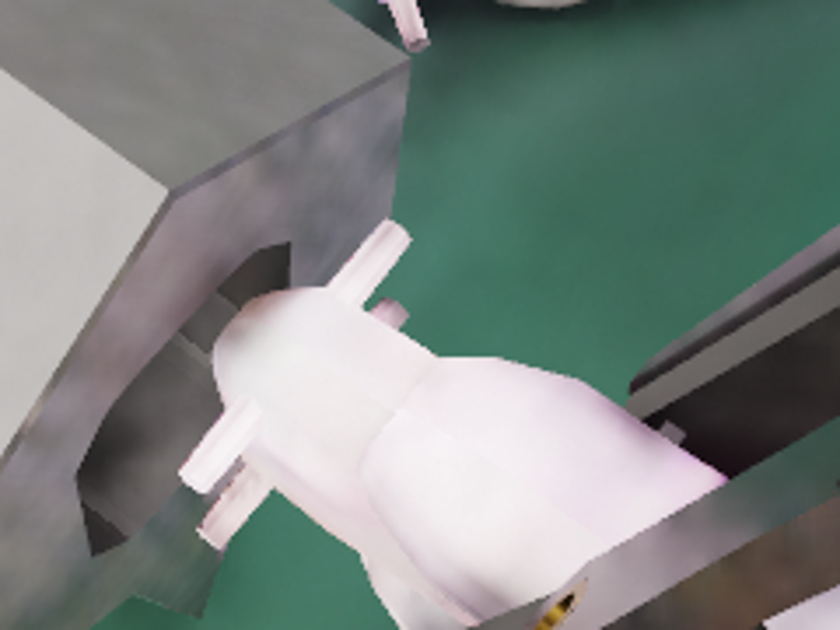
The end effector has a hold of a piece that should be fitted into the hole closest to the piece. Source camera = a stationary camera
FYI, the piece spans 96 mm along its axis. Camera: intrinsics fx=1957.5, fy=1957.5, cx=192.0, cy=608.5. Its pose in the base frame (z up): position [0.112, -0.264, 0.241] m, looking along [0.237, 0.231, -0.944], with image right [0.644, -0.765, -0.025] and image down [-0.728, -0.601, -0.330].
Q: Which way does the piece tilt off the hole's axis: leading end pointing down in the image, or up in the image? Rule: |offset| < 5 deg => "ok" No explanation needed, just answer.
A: ok
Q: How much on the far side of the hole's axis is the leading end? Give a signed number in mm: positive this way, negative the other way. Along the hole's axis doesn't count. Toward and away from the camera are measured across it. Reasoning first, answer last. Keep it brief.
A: Leading end at [238, 346], hole at [188, 404]
Gap along the axis ≈ 2.1 mm
Pushed straight in, it lands at [221, 334]
Its miss has a component of 14.7 px towards the camera
Scale that way ≈ 3.05 px/mm
Offset = 14.7 / 3.05 = 4.8 mm
=> -4.8
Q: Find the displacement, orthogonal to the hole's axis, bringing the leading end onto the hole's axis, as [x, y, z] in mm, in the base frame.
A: [-5.3, 0.0, -7.1]
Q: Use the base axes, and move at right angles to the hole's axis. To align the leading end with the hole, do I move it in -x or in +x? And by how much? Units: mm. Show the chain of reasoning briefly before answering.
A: Move down in the image ≈ 7.4 mm, along [-0.94, 0.00, -0.34]
Move away from the camera ≈ 4.8 mm, along [0.34, 0.00, -0.94]
x: 7.4 × -0.94 + 4.8 × 0.34 = -5.3 mm
=> -x, 5.3 mm
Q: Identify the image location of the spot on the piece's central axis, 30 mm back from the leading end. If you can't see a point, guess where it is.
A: [492, 526]
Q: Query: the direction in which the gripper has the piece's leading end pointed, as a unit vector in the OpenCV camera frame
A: [-0.78, -0.58, 0.23]
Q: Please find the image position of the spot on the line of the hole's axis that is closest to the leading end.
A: [204, 417]
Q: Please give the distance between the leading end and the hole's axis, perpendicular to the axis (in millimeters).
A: 8.9 mm
